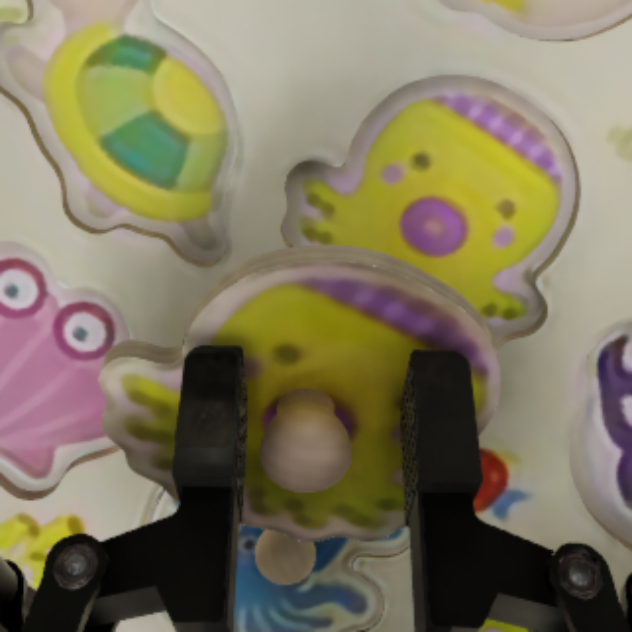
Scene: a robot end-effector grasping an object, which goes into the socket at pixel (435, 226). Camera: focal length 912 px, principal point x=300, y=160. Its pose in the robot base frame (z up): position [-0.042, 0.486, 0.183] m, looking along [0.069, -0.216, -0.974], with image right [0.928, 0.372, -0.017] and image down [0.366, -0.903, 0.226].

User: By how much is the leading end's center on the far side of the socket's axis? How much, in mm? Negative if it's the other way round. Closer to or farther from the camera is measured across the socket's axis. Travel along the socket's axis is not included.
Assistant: 8.0
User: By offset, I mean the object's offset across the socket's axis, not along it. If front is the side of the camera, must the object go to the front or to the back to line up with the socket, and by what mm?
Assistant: To the front, 8.0 mm.
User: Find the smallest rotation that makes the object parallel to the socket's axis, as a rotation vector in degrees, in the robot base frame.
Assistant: [-17, -7, 0]
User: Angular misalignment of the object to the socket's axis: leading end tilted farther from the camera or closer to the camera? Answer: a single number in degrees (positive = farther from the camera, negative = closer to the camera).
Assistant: -18
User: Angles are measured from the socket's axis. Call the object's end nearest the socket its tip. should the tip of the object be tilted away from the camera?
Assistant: yes
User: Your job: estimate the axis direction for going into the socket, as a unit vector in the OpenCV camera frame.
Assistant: [0.02, -0.23, 0.97]
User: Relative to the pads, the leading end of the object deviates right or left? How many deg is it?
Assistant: 0 deg
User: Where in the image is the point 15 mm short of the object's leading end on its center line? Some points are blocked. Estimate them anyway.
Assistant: x=303, y=487
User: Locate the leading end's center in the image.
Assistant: x=304, y=405
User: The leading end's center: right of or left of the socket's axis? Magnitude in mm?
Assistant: left, 27.7 mm
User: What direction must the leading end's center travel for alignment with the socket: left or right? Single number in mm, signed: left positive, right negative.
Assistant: -27.7
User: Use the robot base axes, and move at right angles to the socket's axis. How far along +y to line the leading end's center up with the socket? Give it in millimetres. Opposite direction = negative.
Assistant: 21.6
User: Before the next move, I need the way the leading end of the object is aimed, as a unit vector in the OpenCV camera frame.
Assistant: [0.01, -0.52, 0.85]
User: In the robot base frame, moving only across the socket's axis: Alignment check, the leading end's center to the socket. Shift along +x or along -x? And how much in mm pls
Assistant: +x, 19.1 mm
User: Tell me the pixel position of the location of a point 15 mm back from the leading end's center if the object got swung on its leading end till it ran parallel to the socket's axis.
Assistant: x=302, y=459
